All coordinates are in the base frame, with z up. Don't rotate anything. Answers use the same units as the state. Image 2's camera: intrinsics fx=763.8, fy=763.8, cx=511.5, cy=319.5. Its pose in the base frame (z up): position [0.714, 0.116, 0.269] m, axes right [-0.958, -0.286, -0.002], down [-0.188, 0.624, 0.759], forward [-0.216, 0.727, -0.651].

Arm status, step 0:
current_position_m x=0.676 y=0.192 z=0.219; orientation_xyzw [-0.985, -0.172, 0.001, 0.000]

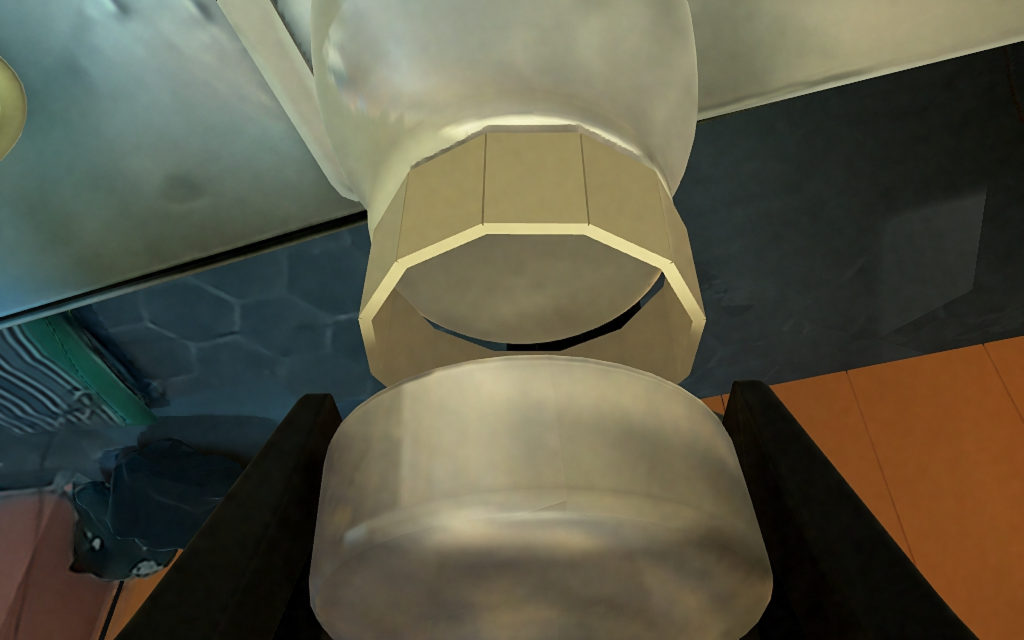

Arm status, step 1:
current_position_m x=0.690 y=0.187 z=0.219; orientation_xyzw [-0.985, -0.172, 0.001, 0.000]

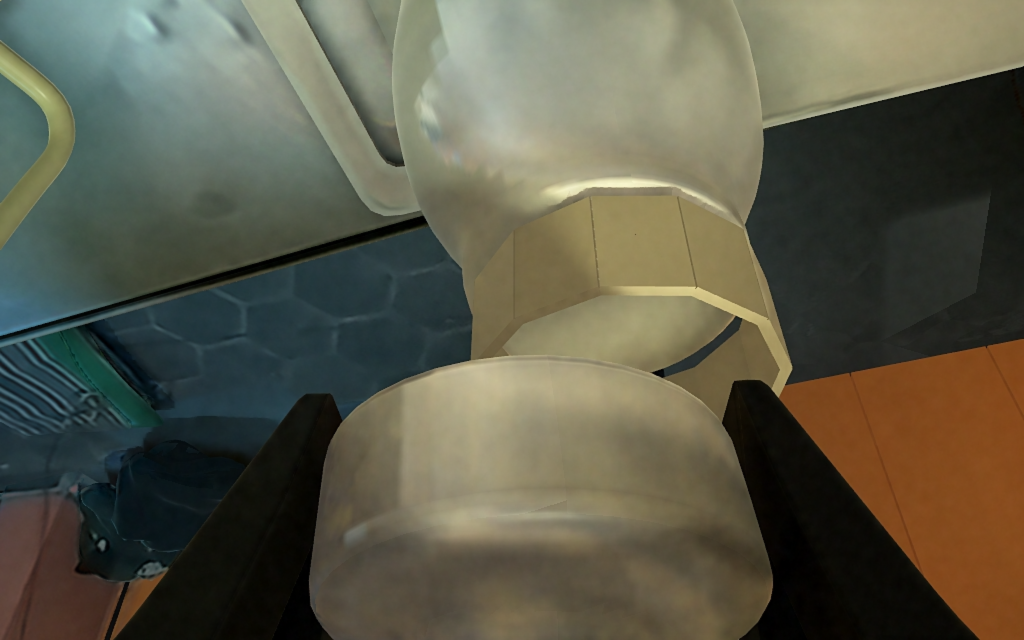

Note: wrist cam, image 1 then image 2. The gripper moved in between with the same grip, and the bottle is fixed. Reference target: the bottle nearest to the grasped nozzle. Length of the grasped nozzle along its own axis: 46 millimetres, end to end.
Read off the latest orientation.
[-0.985, -0.172, 0.001, 0.000]
